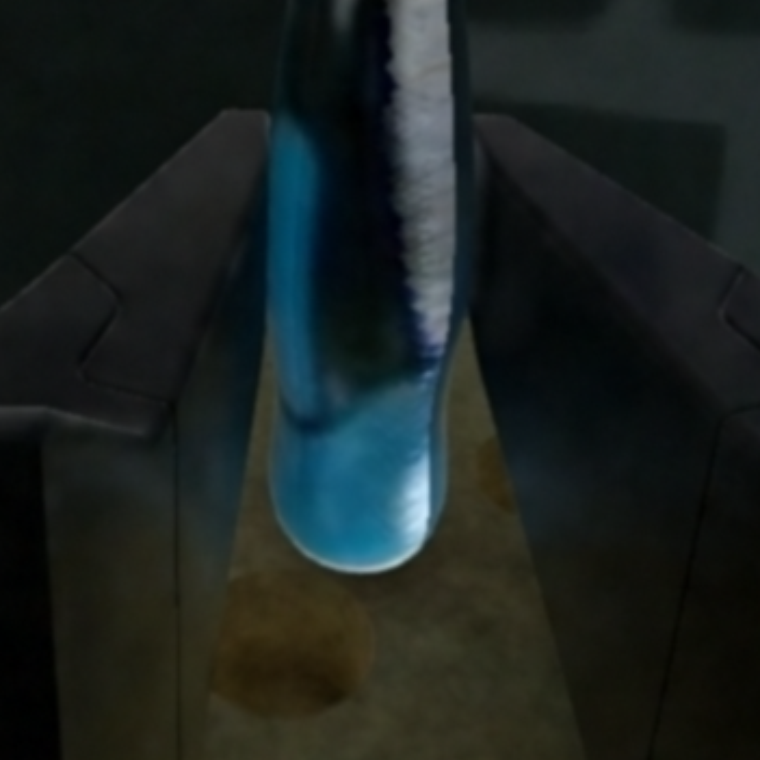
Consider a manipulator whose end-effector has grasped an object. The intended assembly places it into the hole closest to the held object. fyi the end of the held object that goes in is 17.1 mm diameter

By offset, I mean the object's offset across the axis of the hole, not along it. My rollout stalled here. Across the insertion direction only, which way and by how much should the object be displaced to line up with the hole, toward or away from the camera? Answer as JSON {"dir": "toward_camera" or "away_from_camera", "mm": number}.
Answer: {"dir": "toward_camera", "mm": 7}

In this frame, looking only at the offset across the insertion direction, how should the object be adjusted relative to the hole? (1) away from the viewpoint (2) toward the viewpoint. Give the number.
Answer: 2

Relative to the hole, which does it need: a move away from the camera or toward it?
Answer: toward

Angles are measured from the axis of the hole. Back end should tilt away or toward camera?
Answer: away

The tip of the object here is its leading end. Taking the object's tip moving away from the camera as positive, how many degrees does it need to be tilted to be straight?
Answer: -4°

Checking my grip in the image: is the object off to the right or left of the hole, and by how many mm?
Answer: Right, 7 mm
